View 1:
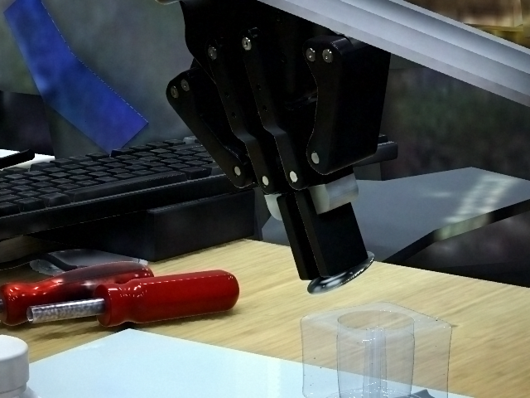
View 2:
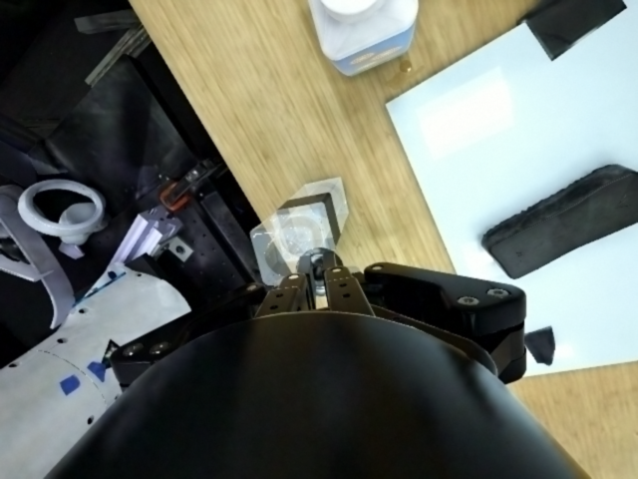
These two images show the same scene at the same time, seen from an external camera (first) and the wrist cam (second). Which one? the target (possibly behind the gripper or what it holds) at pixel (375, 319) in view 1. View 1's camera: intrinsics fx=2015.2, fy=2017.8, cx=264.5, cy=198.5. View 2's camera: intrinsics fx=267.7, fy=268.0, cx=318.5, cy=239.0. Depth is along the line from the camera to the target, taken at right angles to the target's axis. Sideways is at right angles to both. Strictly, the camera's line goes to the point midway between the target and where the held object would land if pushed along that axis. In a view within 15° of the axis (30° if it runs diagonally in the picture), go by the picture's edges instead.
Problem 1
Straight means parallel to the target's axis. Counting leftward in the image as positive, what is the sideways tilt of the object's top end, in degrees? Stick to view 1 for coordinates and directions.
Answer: 28°

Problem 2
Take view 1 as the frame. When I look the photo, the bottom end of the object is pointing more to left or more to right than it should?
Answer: right
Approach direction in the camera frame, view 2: [0.22, -0.42, 0.88]
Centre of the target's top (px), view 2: [285, 258]
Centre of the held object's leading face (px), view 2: [319, 271]
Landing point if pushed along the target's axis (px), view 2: [324, 262]
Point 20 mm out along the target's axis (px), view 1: [376, 272]

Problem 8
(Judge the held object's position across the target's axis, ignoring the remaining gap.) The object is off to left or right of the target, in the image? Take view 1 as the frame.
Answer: Left

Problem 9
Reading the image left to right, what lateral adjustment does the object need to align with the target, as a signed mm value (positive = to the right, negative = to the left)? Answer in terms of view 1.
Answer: +14 mm
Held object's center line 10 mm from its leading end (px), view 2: [319, 273]
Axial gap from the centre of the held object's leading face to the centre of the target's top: 13 mm

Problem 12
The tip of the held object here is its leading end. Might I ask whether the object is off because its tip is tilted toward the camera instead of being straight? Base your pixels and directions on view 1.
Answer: No

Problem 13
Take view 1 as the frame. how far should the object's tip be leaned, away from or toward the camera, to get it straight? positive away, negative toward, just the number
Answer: -5°
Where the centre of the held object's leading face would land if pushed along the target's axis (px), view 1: [341, 303]
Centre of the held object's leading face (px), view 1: [341, 273]
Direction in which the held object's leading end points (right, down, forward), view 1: [0.48, 0.85, 0.23]
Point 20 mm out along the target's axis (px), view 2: [274, 273]

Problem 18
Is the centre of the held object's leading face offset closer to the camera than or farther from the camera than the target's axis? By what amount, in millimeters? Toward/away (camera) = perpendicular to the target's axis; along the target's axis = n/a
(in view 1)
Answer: Farther, 24 mm

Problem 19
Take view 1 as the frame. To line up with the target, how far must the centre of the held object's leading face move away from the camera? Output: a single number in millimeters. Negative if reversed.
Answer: -24

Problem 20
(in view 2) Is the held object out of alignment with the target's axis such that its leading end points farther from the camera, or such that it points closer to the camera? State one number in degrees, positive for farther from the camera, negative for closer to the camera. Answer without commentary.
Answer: +29

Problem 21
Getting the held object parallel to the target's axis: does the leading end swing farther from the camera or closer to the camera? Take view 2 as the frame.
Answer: Closer
